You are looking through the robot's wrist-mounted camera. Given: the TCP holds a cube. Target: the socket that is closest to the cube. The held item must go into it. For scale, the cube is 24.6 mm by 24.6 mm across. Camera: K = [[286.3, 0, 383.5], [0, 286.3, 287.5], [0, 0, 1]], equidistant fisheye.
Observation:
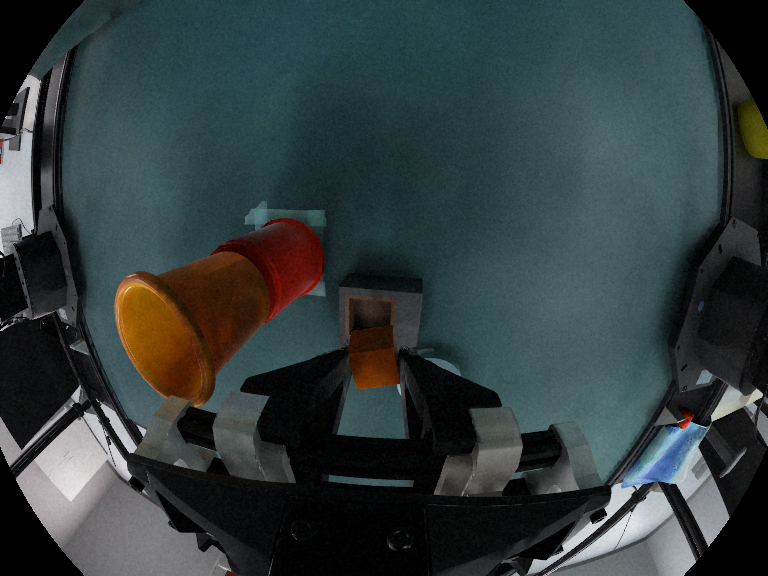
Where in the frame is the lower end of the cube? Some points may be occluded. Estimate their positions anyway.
(375, 345)
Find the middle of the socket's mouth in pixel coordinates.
(369, 319)
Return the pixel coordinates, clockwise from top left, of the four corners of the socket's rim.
(349, 298), (391, 302), (389, 339), (349, 335)
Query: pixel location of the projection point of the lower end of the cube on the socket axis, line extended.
(363, 335)
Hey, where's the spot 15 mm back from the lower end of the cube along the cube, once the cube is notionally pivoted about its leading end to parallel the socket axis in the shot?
(371, 359)
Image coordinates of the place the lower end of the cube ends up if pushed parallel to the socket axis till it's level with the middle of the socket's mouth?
(380, 328)
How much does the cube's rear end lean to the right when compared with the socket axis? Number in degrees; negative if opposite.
6
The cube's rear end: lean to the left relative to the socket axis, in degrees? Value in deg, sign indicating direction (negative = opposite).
-6
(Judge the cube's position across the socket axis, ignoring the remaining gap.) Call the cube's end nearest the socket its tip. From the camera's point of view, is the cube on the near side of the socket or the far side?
The far side.
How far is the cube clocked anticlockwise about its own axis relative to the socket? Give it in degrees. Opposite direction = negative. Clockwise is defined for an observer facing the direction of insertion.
13
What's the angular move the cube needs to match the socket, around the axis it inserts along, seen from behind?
13 degrees clockwise
